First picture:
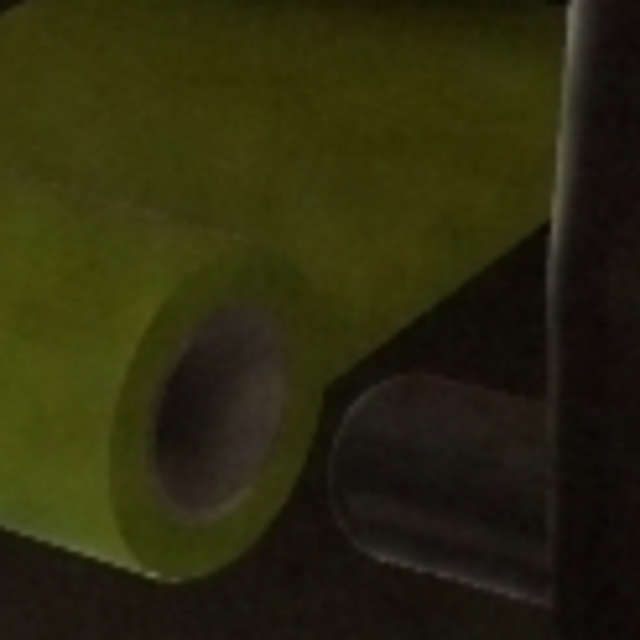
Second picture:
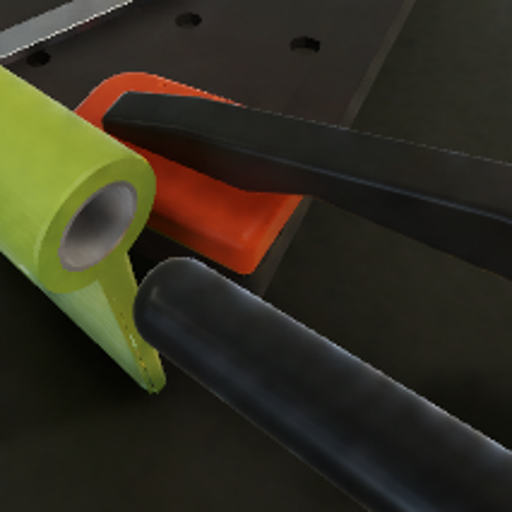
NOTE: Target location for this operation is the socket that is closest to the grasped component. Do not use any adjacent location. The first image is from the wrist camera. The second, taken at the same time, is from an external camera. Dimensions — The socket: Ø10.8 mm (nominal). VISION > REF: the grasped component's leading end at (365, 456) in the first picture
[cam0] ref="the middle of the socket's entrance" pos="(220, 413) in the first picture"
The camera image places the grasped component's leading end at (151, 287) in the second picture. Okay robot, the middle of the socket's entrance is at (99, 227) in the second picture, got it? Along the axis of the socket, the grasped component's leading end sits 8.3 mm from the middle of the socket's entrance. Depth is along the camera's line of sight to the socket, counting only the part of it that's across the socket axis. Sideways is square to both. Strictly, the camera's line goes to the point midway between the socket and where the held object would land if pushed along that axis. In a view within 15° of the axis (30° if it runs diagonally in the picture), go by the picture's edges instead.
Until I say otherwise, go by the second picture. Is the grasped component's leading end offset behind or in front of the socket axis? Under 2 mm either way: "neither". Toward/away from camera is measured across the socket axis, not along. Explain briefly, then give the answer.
The second picture: leading end at (151, 287), socket at (99, 227)
The first picture: leading end at (365, 456), socket at (220, 413)
Let g be the gap along the axis, d the offset away from the second picture's camera, and s the offset downward in the second picture
s ≈ 1.6 mm
In the second picture it looks 7.9 mm out along the axis: 0.88 g + 0.47 d - 0.01 s = 7.9
In the first picture it looks -0.1 mm across the axis (down is positive): -0.79 d + 0.61 s = -0.1
Solving: g = 8.3 mm, d = 1.4 mm
=> neither
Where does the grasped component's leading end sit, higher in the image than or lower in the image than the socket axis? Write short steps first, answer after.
Leading end at (151, 287), socket at (99, 227)
Gap along the axis ≈ 8.3 mm
Pushed straight in, it lands at (95, 241)
Its miss has a component of 13.6 px toward the bottom of the picture
Scale that way ≈ 8.73 px/mm
Offset = 13.6 / 8.73 = 1.6 mm
=> Lower
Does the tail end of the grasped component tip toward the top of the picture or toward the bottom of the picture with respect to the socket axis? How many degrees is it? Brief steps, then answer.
Leading end at (151, 287)
20 mm back along its center line: (347, 420)
If it were straight, that would be at (336, 437)
The difference has a component of 20.1 px toward the top of the picture
At about 11.76 px/mm, that's 20.1 / 11.76 = 1.7 mm
Its tail end leans asin(1.7 / 20) = 5° that way, so its leading end points toward the bottom of the picture
=> 5° up
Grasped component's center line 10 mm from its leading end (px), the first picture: (515, 495)
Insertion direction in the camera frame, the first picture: [-0.86, -0.21, 0.46]
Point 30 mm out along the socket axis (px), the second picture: (366, 438)
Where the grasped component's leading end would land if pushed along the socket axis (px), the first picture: (242, 417)
